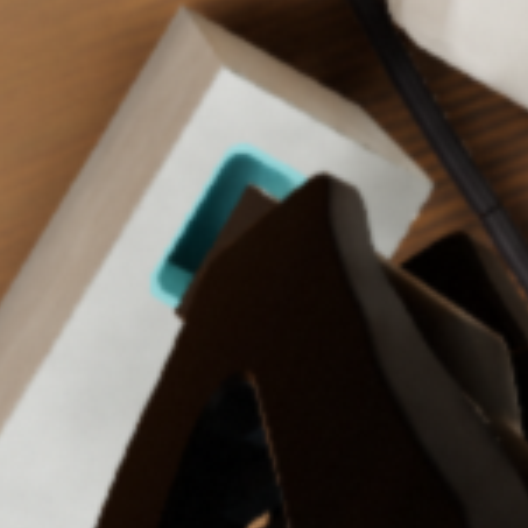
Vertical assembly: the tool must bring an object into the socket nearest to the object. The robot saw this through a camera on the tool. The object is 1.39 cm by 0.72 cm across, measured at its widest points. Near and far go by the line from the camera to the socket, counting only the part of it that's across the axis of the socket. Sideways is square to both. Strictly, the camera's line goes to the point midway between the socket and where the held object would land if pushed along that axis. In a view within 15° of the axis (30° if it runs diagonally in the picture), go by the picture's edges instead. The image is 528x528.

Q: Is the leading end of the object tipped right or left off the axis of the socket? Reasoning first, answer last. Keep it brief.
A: Leading end at (232, 258)
10 mm back along its center line: (280, 299)
If it were straight, that would be at (252, 302)
The difference has a component of 26.4 px right
At about 13.4 px/mm, that's 26.4 / 13.4 = 2.0 mm
Its back end leans asin(2.0 / 10) = 12° that way, so its leading end points left
Answer: Left
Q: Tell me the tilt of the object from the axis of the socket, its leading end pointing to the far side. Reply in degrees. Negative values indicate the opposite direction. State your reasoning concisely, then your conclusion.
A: Leading end at (232, 258)
10 mm back along its center line: (280, 299)
If it were straight, that would be at (252, 302)
The difference has a component of 11.9 px to the far side
At about 12.48 px/mm, that's 11.9 / 12.48 = 1.0 mm
Its back end leans asin(1.0 / 10) = 6° that way, so its leading end points to the near side
Answer: -6
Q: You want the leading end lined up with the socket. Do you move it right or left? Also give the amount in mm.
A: 0.6 mm right
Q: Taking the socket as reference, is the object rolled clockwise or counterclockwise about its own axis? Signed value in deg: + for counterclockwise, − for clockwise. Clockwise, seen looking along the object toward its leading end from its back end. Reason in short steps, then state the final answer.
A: Across its leading end, its midline runs from (194, 324) to (270, 193)
Matched to the socket, that would run from (196, 324) to (268, 192)
So it's rolled about 2° clockwise
Answer: -2
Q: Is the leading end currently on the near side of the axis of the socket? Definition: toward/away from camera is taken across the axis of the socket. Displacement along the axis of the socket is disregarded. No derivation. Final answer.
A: Yes
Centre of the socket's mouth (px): (229, 235)
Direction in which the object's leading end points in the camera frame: [-0.43, -0.11, 0.90]
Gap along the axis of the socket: 18.2 mm
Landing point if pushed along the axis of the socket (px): (202, 193)
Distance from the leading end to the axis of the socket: 4.9 mm
